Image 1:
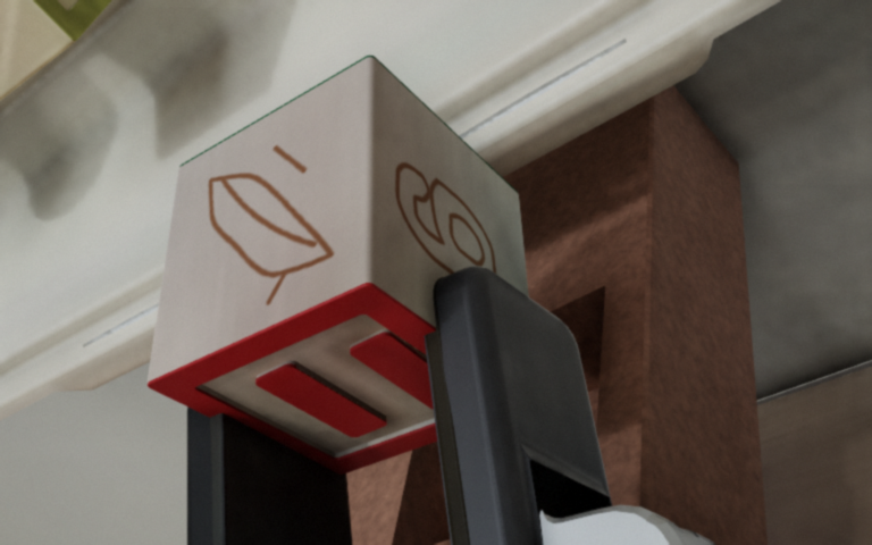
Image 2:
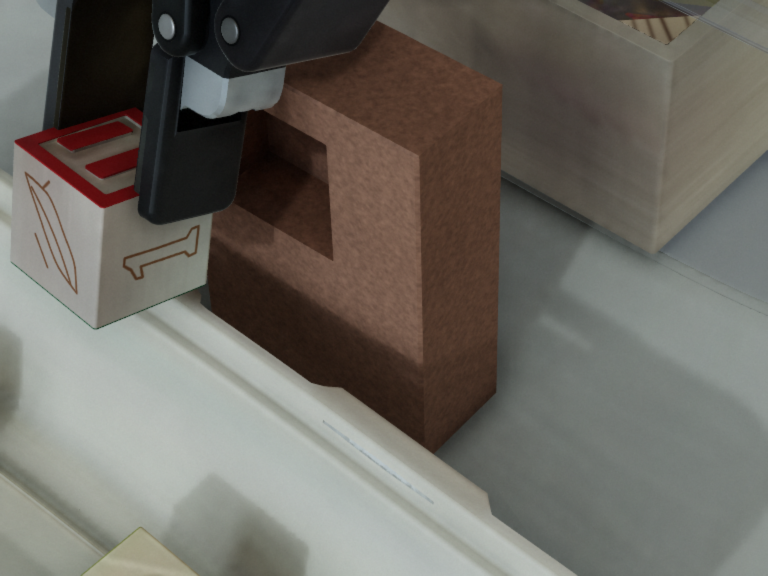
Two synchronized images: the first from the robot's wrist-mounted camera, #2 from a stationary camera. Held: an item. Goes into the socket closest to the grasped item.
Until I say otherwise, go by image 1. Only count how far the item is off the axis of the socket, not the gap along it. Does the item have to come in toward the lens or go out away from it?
out

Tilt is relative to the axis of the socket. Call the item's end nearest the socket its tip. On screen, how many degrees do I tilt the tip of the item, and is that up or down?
4°, down

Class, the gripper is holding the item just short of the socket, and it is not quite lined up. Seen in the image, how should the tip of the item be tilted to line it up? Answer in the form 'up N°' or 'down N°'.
down 4°

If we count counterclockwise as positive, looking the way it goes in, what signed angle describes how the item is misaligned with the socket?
2°

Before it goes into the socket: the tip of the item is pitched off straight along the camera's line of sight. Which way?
Away from the lens

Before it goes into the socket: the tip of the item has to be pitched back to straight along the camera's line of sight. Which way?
Toward the lens

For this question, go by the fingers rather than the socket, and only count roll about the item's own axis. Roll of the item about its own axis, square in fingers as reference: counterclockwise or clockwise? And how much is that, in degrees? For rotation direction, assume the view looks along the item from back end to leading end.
clockwise, 2 degrees

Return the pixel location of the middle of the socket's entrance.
(498, 420)

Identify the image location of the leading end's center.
(428, 334)

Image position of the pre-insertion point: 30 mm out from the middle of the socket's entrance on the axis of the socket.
(349, 294)

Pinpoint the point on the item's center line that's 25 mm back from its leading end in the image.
(290, 238)

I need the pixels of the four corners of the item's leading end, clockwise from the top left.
(338, 278), (520, 193), (542, 405), (332, 478)

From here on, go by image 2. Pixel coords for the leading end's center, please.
(168, 193)

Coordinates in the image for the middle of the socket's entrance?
(269, 170)

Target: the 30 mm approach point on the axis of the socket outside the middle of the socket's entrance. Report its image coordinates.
(174, 247)

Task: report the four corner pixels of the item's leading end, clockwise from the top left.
(128, 102), (219, 165), (207, 284), (120, 219)

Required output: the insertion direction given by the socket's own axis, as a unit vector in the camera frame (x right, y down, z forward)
[0.64, -0.57, 0.52]

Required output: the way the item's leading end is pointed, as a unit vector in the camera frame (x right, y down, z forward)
[0.72, -0.32, 0.62]

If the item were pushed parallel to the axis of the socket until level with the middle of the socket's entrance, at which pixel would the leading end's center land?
(239, 136)

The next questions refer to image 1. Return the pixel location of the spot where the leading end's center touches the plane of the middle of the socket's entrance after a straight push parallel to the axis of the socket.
(541, 431)

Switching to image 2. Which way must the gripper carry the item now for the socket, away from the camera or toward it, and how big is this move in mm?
Toward the camera, 0.9 mm.

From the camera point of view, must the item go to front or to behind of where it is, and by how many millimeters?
To front, 0.9 mm
